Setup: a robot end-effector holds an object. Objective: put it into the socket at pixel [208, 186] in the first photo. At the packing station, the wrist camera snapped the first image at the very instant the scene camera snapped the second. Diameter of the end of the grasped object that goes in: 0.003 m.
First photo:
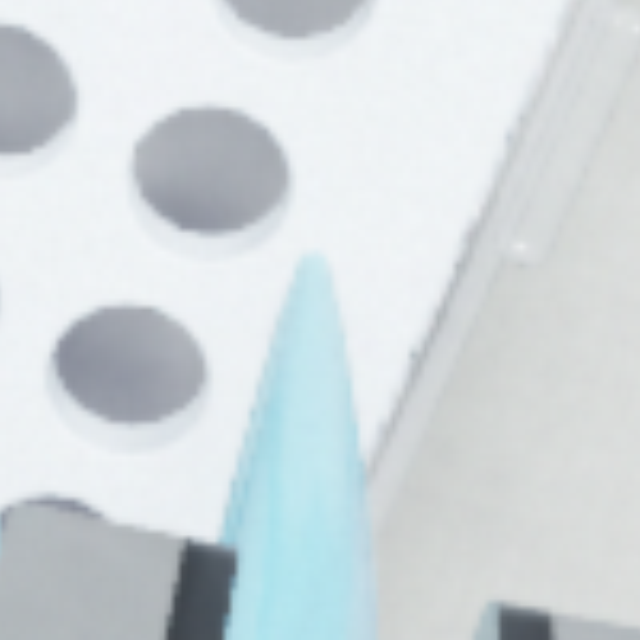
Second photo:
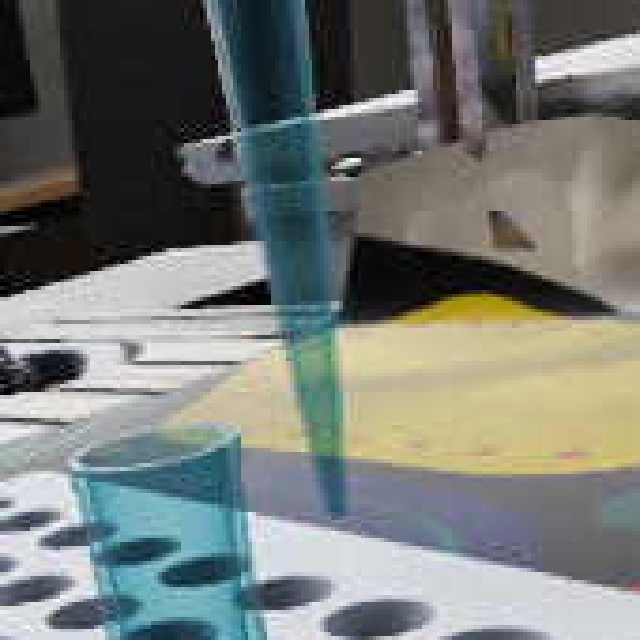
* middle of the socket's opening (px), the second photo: [284, 591]
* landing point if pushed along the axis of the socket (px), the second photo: [346, 570]
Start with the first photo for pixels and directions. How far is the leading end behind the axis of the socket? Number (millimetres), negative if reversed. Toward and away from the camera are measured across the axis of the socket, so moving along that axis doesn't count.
2.0
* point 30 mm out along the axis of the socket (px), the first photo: [178, 441]
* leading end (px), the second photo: [338, 518]
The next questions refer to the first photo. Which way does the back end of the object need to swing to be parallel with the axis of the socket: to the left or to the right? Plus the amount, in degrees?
1 degree right
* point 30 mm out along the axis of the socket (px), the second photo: [216, 182]
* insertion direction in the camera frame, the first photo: [0.00, -0.35, 0.94]
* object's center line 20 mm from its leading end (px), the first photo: [301, 439]
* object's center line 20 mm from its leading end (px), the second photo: [295, 251]
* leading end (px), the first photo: [313, 267]
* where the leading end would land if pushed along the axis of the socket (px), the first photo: [314, 235]
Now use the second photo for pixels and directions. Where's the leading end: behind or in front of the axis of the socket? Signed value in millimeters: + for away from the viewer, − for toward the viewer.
2.8
